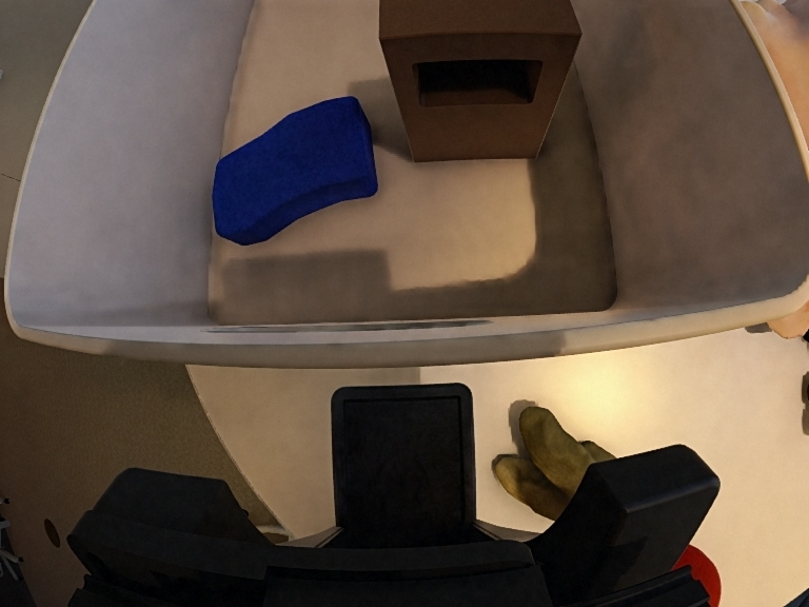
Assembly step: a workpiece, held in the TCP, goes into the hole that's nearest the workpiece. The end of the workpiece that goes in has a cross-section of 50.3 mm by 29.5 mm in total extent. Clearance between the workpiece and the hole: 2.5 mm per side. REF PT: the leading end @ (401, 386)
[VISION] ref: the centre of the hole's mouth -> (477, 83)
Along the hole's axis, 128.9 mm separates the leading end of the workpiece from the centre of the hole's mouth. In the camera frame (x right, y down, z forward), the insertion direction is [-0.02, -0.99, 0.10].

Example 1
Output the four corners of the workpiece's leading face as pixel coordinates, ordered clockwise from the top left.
(335, 385), (467, 380), (456, 385), (346, 389)

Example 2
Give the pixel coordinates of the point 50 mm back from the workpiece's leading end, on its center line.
(406, 512)

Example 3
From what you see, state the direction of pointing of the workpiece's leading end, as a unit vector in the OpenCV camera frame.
[-0.04, -0.97, 0.26]

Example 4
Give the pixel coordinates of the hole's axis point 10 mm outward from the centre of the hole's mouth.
(479, 101)

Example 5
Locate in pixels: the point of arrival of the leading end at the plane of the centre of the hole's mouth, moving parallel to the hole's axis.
(396, 91)

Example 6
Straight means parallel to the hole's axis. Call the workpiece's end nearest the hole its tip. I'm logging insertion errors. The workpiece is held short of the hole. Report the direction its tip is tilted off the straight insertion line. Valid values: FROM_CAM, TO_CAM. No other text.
FROM_CAM

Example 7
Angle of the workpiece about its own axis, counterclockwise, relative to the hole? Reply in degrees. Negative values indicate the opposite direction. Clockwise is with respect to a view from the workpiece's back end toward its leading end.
-8.8

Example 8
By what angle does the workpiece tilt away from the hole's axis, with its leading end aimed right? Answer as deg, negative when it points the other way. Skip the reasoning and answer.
-2.1

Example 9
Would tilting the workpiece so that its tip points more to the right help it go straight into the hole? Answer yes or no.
yes

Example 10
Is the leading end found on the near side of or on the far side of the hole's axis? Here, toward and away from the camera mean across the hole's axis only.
Far side
